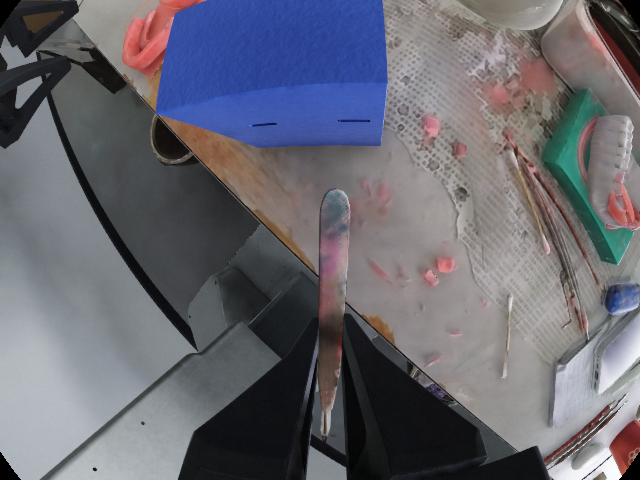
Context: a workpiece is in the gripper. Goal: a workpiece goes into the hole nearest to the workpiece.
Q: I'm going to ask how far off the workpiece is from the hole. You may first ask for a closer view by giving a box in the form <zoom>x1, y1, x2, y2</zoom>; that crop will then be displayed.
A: <zoom>210, 90, 480, 360</zoom>
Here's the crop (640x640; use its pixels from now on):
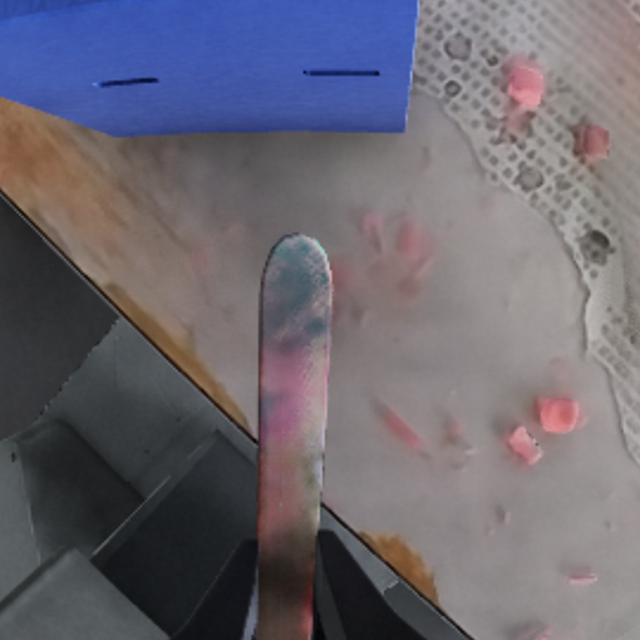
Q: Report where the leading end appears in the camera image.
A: [298, 232]
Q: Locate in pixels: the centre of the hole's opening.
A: [341, 72]
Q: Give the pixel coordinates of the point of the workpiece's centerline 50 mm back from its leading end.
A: [287, 524]
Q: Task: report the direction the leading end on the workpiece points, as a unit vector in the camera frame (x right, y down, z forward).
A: [0.03, -0.99, -0.14]
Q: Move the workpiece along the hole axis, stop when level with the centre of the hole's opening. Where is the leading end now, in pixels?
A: [301, 69]
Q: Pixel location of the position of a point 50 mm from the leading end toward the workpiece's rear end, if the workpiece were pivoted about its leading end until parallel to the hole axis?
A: [287, 519]
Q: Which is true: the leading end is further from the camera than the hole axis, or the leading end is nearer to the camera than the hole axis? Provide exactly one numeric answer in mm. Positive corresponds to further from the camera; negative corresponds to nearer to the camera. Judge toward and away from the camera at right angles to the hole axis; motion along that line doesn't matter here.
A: -1.7
